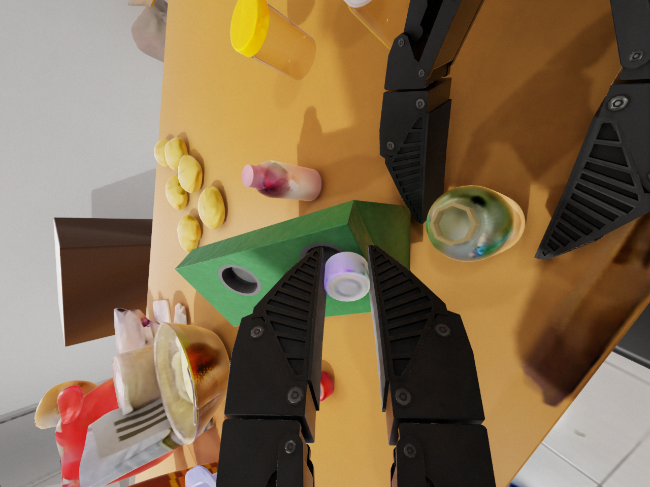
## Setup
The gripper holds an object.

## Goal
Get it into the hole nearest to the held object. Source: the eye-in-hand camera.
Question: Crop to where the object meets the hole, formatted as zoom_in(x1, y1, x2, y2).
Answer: zoom_in(240, 170, 420, 350)
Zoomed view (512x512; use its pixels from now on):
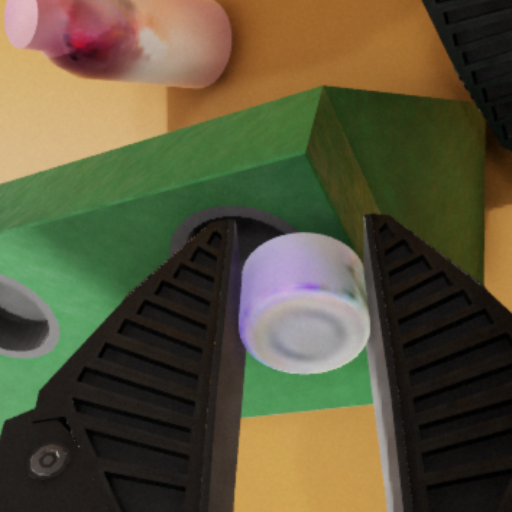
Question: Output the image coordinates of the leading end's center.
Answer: (302, 274)
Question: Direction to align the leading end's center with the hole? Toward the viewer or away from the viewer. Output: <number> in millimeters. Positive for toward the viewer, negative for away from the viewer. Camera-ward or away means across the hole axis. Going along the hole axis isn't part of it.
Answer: -6
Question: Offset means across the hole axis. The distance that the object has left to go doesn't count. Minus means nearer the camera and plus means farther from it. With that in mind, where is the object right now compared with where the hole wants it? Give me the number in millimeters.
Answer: -6 mm
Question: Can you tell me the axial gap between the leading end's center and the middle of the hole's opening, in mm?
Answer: 4 mm
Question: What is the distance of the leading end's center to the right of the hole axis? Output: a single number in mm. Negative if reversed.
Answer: 12
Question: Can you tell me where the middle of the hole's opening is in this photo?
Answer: (244, 265)
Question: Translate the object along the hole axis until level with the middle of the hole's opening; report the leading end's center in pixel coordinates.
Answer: (306, 259)
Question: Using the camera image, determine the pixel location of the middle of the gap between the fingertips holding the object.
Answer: (302, 276)
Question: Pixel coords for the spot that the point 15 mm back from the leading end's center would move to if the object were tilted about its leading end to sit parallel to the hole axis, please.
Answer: (289, 334)
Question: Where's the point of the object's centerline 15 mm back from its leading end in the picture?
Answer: (304, 334)
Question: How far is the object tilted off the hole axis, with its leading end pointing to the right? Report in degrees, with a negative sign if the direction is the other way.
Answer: -9
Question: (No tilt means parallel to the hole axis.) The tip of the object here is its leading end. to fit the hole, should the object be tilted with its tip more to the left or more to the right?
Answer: right
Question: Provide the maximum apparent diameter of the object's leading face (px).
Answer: 122 px
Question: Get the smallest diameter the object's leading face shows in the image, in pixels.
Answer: 88 px
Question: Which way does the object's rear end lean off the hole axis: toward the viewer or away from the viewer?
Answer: Toward
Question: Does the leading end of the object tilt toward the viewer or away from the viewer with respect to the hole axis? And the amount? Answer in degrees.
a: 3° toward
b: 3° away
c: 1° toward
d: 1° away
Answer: b
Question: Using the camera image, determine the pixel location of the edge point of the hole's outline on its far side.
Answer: (234, 307)
